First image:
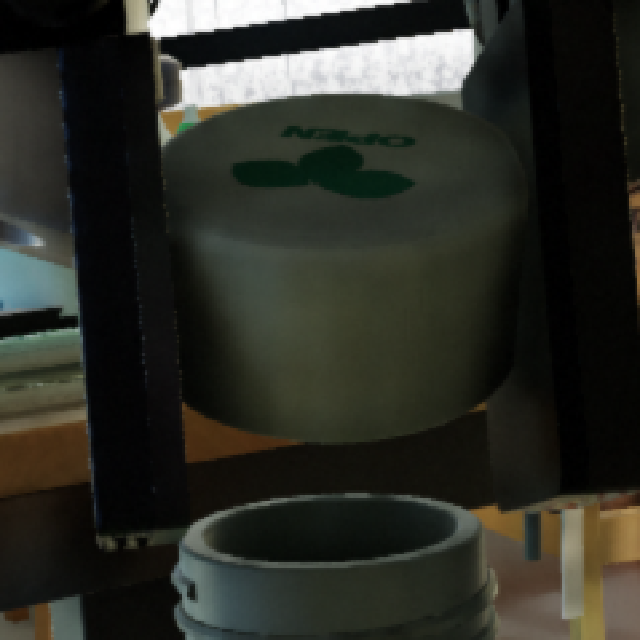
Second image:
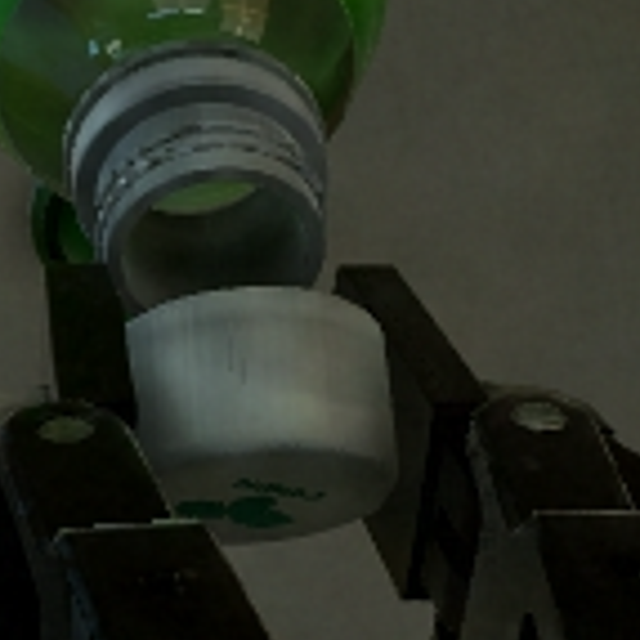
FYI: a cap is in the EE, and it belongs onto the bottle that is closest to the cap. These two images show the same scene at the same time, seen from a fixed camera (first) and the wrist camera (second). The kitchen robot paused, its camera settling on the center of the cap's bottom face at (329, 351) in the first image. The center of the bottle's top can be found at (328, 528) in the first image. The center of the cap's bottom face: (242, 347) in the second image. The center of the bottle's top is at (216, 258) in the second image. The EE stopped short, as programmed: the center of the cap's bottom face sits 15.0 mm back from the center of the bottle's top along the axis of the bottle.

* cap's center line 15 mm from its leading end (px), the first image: (331, 185)
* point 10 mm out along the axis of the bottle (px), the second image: (227, 317)
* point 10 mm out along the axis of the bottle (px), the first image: (321, 412)
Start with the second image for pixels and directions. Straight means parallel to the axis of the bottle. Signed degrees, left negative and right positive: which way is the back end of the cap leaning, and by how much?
-5.1°
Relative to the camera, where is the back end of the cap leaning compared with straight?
Away from the camera
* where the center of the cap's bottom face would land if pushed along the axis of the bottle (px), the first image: (339, 526)
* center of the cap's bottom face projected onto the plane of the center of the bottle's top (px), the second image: (224, 256)
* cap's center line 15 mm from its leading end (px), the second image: (253, 482)
